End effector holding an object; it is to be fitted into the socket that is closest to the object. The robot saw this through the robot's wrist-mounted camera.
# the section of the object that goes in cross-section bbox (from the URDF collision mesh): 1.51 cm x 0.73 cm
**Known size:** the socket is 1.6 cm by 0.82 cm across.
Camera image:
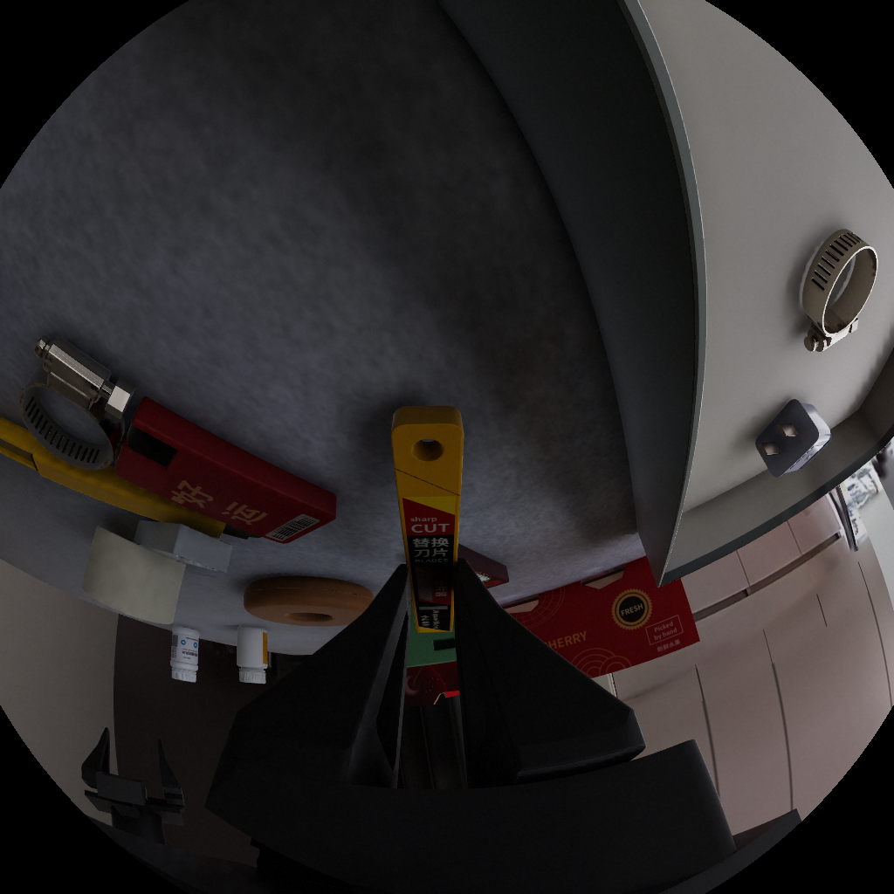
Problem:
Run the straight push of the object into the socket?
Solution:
Not yet. Swing the object's tail end 2° to the left and 15° toward the bottom of the picture, pivoting on its leading end. Turn it 6° anticlockwise, as seen from its tail end. Move the object 0.7 mm toward the top of the picture. Then push it straight in.
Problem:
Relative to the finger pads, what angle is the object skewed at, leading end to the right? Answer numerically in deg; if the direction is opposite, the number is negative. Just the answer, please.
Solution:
1
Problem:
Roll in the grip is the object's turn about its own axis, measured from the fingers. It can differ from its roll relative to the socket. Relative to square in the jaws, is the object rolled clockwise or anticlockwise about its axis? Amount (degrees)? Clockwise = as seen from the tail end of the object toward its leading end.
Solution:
anticlockwise, 2°
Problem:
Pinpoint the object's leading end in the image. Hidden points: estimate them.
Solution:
[434, 625]
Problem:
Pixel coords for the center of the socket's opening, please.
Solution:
[443, 643]
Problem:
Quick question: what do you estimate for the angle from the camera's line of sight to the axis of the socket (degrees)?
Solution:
5°
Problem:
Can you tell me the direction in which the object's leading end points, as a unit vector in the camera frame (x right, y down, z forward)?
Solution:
[-0.01, 0.79, 0.62]
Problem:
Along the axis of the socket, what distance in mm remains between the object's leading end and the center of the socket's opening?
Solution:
Can't tell exactly when looking along the axis: roughly 104 to 132 mm. A side view would help.
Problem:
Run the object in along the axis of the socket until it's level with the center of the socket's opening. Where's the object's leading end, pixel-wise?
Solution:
[444, 644]
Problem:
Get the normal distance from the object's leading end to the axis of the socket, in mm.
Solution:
0.7 mm
